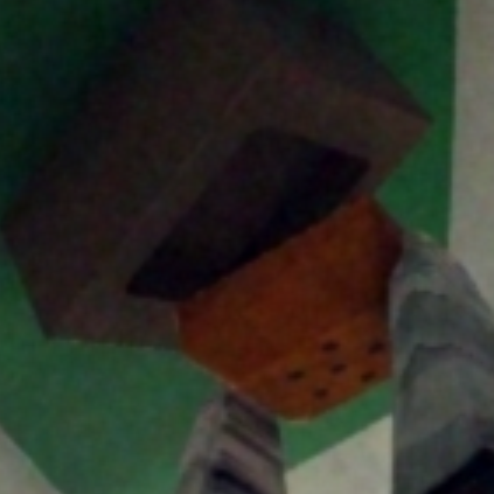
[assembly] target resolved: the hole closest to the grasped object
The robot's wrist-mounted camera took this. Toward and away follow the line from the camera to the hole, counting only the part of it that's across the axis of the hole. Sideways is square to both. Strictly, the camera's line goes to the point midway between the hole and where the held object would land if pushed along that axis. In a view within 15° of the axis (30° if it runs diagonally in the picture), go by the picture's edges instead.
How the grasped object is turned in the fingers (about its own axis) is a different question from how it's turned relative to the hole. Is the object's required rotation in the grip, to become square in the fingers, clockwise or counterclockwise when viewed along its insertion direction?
Counterclockwise

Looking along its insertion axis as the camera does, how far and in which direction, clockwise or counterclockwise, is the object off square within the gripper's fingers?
It's 15° clockwise off square in the fingers.

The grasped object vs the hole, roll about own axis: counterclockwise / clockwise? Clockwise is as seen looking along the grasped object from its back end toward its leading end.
clockwise

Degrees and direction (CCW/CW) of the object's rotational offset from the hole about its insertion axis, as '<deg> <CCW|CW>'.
17 CW
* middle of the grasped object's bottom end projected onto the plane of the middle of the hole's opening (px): [274, 233]

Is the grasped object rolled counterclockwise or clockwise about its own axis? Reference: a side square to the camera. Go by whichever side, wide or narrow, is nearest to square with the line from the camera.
counterclockwise
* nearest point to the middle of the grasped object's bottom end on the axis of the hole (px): [288, 284]

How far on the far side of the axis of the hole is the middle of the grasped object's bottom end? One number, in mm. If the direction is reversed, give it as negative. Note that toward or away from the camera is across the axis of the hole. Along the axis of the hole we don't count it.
6.5

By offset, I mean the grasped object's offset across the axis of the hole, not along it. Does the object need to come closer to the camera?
Yes.

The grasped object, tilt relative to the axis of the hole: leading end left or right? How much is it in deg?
13 degrees right

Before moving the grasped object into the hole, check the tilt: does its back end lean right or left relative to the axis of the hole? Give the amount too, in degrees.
13 degrees left

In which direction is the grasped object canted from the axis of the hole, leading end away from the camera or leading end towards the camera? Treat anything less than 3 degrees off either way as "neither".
away

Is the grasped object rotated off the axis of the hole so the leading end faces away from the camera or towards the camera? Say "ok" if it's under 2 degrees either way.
away
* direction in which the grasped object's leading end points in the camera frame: [-0.19, -0.61, 0.77]
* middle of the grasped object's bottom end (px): [312, 289]
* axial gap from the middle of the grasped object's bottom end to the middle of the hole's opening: 15.5 mm
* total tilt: 15 degrees
